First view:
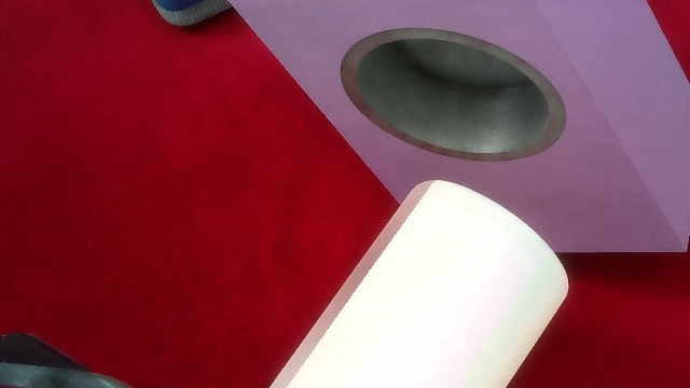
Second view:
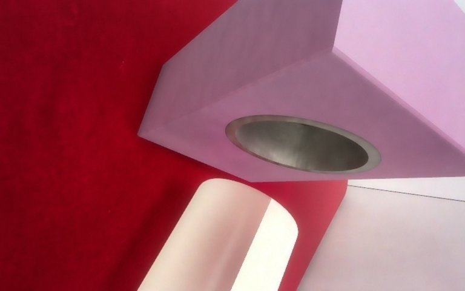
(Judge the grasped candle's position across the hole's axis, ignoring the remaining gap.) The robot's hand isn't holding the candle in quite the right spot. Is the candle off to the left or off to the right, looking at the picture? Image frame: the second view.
It's off to the left.

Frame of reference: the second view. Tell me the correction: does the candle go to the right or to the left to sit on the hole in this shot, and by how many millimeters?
To the right, 14.8 millimeters

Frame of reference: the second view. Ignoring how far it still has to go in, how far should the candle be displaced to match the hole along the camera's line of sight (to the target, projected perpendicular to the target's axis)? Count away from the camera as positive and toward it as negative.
-26.0 mm

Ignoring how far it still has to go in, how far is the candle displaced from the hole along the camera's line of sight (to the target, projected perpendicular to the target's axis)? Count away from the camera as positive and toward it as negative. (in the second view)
+26.0 mm

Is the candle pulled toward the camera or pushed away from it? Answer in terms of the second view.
pushed

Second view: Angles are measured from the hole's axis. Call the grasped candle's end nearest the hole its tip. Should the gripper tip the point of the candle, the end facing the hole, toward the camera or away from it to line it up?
Toward the camera

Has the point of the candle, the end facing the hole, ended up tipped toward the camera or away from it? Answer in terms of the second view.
Away from it

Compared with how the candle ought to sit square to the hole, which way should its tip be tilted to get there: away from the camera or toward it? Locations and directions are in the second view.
Toward it

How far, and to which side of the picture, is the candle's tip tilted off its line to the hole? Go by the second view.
10° to the right

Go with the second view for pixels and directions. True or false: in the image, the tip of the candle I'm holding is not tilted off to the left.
True

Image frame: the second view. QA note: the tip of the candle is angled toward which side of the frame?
Right
